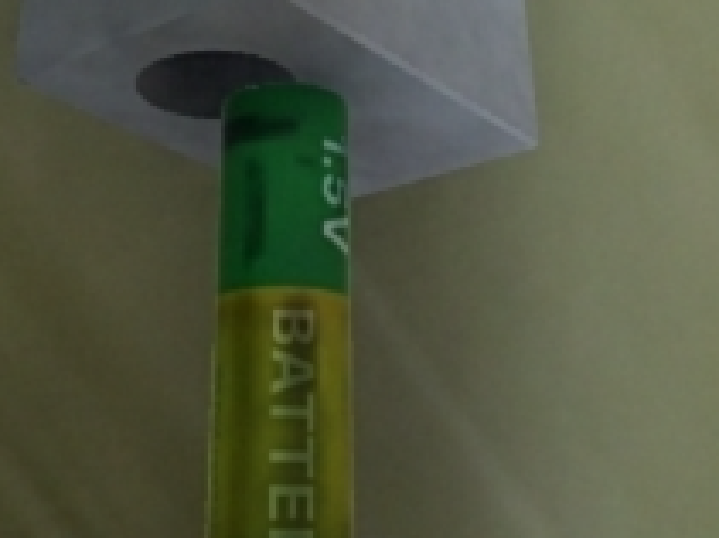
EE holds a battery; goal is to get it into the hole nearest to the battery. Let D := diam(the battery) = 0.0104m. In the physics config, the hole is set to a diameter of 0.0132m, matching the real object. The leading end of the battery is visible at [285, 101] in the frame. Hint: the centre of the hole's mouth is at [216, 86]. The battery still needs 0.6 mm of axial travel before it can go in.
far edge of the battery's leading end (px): [283, 122]
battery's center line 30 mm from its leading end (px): [280, 502]
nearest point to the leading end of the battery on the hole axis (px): [216, 93]
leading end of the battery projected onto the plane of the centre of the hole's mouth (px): [285, 95]
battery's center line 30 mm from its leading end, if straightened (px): [284, 498]
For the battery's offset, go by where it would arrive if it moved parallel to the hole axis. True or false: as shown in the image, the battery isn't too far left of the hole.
True
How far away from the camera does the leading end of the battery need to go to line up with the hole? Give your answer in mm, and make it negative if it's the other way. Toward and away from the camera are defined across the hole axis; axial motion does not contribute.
-1
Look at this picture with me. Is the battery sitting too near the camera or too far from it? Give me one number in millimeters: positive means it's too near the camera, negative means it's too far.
-1 mm
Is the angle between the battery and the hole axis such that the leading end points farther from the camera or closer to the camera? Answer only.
closer
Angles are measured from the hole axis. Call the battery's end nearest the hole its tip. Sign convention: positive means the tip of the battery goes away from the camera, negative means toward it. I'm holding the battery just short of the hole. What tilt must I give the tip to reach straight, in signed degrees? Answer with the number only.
4
